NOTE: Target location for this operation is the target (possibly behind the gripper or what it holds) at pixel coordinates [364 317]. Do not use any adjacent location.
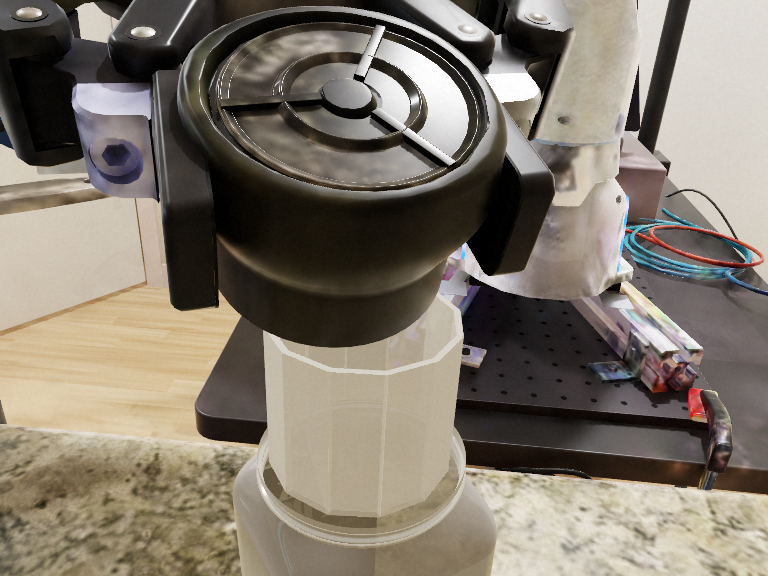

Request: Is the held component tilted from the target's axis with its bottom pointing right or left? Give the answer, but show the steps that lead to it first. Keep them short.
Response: Bottom at (328, 252)
30 mm back along its center line: (344, 138)
If it were straight, that would be at (329, 102)
The difference has a component of 17.0 px right
At about 5.76 px/mm, that's 17.0 / 5.76 = 3.0 mm
Its top leans asin(3.0 / 30) = 6° that way, so its bottom points left
=> left

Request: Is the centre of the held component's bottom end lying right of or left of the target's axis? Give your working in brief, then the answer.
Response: Bottom at (328, 252), target at (364, 317)
Gap along the axis ≈ 13.4 mm
Pushed straight on, it lands at (327, 310)
Its miss has a component of 36.8 px left
Scale that way ≈ 4.78 px/mm
Offset = 36.8 / 4.78 = 7.7 mm
=> left

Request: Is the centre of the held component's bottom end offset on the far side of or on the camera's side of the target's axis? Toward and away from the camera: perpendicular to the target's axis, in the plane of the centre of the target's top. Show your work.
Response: Bottom at (328, 252), target at (364, 317)
Gap along the axis ≈ 13.4 mm
Pushed straight on, it lands at (327, 310)
Its miss has a component of 7.0 px away from the camera
Scale that way ≈ 2.39 px/mm
Offset = 7.0 / 2.39 = 2.9 mm
=> far side

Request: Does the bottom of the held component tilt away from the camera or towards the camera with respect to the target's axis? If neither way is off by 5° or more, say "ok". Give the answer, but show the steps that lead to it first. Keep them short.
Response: If it were straight, the held component would be seen about 65° from end-on
It's seen about 40° from end-on
Its top leans 65 - 40 = 25° towards the camera, so its bottom points away from the camera
=> away
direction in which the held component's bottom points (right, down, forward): [-0.15, 0.60, 0.79]
